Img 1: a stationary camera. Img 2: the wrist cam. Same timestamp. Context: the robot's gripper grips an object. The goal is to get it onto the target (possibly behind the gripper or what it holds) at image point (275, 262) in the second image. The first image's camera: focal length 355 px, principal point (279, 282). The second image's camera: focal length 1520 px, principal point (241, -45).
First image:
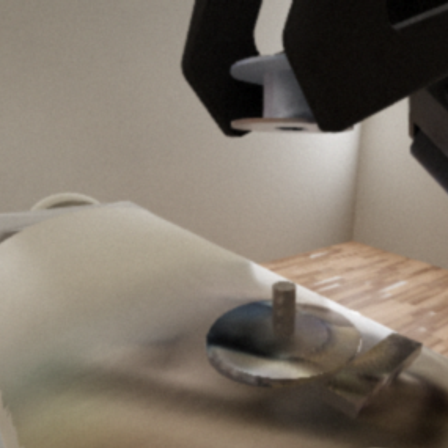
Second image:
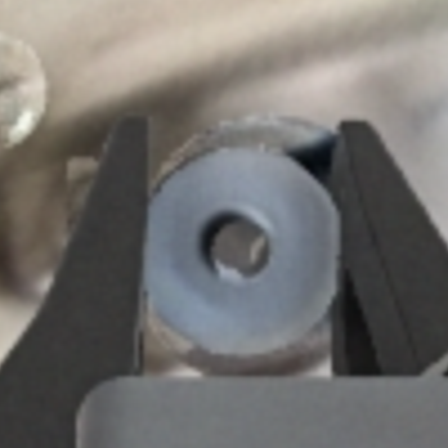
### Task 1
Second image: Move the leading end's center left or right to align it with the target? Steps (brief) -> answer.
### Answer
Leading end at (236, 239), target at (275, 262)
Gap along the axis ≈ 33.2 mm
Pushed straight on, it lands at (229, 220)
Its miss has a component of 46.7 px left
Scale that way ≈ 7.79 px/mm
Offset = 46.7 / 7.79 = 6.0 mm
Answer: right

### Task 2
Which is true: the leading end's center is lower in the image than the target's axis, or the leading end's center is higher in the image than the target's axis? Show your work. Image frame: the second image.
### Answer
Leading end at (236, 239), target at (275, 262)
Gap along the axis ≈ 33.2 mm
Pushed straight on, it lands at (229, 220)
Its miss has a component of 42.0 px up in the image
Scale that way ≈ 7.91 px/mm
Offset = 42.0 / 7.91 = 5.3 mm
Answer: higher

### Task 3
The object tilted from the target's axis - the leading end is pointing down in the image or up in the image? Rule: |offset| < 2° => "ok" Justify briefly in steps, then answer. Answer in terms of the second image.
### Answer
Leading end at (236, 239)
10 mm back along its center line: (243, 253)
If it were straight, that would be at (239, 247)
The difference has a component of 6.3 px down in the image
At about 10.13 px/mm, that's 6.3 / 10.13 = 0.6 mm
Its back end leans asin(0.6 / 10) = 3° that way, so its leading end points up in the image
Answer: up
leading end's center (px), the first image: (292, 128)
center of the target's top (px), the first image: (284, 285)
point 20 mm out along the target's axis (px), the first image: (285, 197)
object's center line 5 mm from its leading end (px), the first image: (293, 96)
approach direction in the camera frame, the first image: [-0.01, 0.92, 0.39]
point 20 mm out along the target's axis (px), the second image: (285, 277)
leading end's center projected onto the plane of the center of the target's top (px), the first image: (288, 301)

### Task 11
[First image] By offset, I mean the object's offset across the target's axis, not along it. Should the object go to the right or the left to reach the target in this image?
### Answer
The left

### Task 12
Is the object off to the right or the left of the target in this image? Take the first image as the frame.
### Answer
The right

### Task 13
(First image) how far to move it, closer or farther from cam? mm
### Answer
farther, 7.9 mm

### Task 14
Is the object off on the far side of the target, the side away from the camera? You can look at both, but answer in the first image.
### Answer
No
